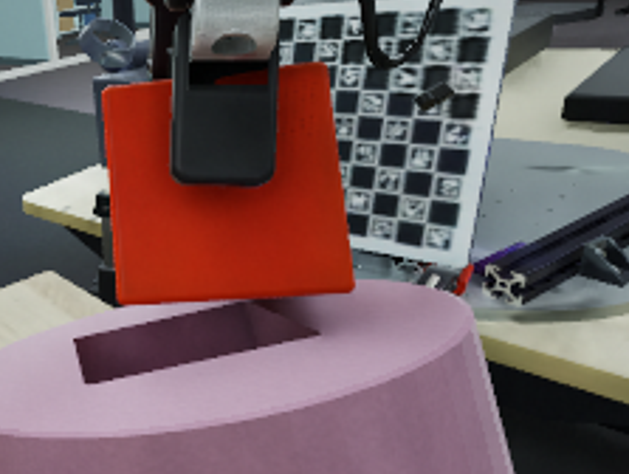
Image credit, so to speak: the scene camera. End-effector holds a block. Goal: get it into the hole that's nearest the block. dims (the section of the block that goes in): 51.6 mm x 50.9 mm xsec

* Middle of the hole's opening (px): [177, 336]
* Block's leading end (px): [218, 296]
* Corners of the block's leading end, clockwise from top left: [121, 298], [296, 288], [358, 293], [118, 307]
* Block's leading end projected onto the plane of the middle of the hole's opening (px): [225, 324]
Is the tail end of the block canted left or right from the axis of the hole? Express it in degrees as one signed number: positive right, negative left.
8
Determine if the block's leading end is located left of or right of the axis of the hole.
Right
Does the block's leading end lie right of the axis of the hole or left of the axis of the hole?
Right
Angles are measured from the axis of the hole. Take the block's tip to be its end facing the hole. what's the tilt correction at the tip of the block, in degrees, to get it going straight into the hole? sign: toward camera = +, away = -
-8°
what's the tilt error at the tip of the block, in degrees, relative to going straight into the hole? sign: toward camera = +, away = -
+8°
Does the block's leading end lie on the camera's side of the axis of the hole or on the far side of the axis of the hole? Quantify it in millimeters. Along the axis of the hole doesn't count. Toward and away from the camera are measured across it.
Hard to tell from this view: somewhere between 2 mm to the camera's side and 12 mm to the far side. I'd look again from closer, or from another side.
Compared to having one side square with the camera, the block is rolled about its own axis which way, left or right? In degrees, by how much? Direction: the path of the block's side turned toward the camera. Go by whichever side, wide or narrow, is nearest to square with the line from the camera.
Right, 7°
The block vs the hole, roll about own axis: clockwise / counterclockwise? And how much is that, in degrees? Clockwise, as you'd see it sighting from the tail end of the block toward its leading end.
Clockwise, 7°
